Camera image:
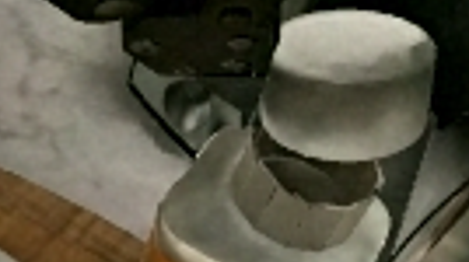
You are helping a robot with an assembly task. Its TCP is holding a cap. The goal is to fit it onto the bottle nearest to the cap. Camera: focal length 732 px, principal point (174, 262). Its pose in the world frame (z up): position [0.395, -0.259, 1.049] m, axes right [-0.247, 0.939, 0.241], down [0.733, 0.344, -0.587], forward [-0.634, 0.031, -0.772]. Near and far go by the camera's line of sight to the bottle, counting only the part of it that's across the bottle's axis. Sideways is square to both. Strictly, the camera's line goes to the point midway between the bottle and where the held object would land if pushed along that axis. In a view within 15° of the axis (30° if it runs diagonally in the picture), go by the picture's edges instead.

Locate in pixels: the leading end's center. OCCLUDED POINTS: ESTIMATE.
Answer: (341, 118)

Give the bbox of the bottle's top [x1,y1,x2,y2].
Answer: [252, 108, 383, 210]

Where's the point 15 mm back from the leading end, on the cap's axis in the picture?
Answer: (347, 65)

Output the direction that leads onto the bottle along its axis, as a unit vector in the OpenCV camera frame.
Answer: [-0.24, 0.59, 0.77]

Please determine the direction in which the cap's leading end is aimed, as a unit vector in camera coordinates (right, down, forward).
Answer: [0.06, 0.74, 0.67]

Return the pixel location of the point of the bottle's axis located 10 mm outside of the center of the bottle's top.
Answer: (333, 129)

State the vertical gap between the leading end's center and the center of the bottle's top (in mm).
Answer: 8.6

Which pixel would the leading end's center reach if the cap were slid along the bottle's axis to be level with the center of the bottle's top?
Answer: (328, 141)

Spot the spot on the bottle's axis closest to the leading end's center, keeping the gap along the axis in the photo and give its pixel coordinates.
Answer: (331, 133)

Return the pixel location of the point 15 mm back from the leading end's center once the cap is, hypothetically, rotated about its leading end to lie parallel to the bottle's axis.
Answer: (367, 72)

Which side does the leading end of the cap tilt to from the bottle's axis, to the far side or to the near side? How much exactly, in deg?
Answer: 2 deg to the near side

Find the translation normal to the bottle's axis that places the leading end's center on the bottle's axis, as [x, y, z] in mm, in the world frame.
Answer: [7.7, -2.0, 0.0]

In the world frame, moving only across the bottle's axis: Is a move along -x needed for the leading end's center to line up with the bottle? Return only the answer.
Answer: no

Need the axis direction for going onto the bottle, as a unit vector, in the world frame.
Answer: [0.00, 0.00, -1.00]

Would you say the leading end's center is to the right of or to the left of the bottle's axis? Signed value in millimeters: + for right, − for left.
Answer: +0.4

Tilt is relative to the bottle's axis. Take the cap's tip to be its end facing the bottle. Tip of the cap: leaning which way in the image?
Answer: Right

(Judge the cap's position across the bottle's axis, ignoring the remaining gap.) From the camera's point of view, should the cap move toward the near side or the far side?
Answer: Toward the near side.

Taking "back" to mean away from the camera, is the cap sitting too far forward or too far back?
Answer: too far back
